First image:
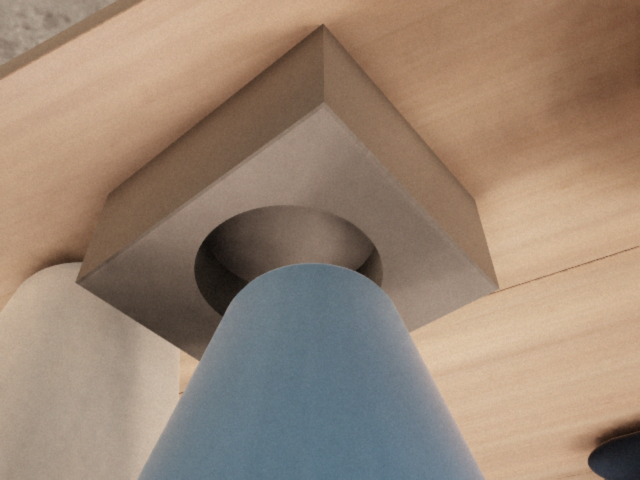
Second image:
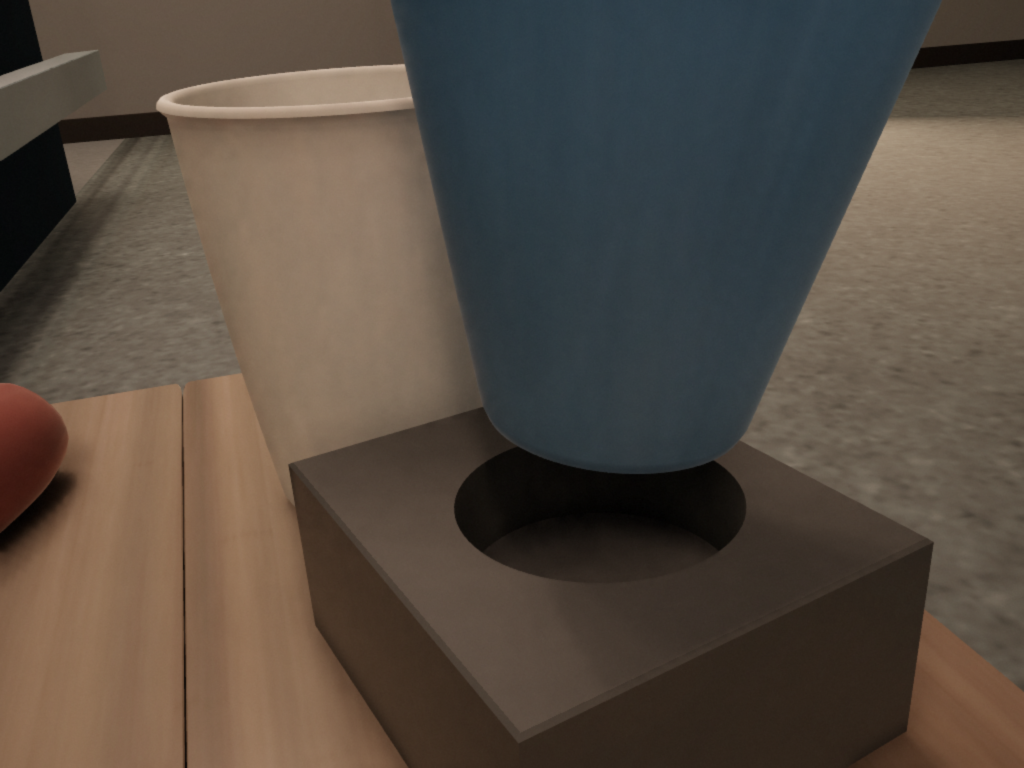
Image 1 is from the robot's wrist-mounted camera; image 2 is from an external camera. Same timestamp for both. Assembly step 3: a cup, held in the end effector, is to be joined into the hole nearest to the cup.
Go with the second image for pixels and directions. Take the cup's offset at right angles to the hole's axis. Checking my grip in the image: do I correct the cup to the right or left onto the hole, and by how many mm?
Left, 2.7 mm
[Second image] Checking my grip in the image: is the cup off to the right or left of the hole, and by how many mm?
Right, 2.7 mm
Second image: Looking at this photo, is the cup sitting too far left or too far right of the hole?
It's sitting too far right.
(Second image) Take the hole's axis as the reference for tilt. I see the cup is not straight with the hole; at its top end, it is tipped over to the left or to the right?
It is tipped to the right.
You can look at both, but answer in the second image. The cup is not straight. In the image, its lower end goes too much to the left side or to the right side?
left
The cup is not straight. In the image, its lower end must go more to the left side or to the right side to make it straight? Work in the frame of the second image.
right
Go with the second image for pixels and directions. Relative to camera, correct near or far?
Far
